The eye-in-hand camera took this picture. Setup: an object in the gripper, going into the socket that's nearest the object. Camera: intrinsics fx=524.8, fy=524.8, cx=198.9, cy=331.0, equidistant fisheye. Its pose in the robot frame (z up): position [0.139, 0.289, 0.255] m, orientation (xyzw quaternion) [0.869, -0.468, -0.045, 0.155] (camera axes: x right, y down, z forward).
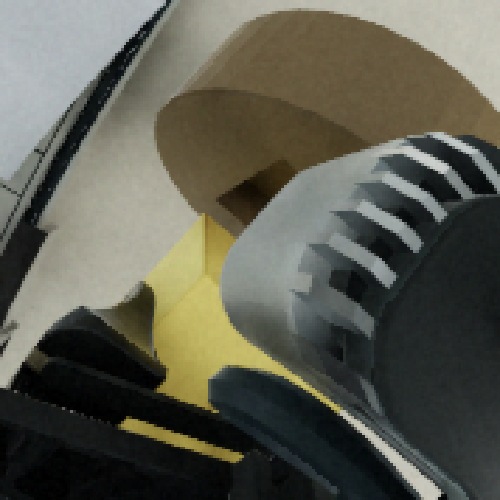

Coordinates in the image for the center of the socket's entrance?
(311, 242)
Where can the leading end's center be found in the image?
(275, 295)
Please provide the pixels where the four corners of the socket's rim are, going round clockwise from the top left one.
(214, 199), (282, 157), (426, 297), (329, 299)
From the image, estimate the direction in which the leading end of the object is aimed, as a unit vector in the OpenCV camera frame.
[0.65, -0.67, -0.37]
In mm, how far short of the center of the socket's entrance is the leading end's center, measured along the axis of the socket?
23 mm
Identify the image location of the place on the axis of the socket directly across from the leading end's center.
(275, 295)
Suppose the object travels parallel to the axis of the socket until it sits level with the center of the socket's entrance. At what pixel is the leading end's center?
(311, 242)
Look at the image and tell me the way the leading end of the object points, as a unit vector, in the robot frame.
[0.98, -0.11, 0.19]
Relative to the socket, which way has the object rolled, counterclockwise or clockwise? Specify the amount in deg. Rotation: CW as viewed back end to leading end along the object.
3° clockwise
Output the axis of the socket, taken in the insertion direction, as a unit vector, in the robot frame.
[0.94, -0.09, -0.34]
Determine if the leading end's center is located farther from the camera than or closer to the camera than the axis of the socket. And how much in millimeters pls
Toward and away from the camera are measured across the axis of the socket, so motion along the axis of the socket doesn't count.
Hard to tell from this view: somewhere between 5 mm closer and 6 mm farther. I'd look again from closer, or from another side.
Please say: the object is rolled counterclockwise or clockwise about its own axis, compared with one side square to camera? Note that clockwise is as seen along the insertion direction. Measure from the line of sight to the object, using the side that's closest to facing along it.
clockwise
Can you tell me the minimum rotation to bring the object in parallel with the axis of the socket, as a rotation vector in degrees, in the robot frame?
[3, 30, 1]
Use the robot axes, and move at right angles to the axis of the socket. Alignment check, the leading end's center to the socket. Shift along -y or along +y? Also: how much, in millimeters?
0 mm
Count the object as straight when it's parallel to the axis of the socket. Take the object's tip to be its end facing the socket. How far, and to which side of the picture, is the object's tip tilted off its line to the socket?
10° to the right
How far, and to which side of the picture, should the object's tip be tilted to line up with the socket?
10° to the left
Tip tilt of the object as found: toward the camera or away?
As found, the tip is tilted 29° toward the camera.
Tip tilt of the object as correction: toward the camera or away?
As correction, the tip should be tilted 29° away from the camera.
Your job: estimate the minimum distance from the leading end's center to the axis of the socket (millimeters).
0
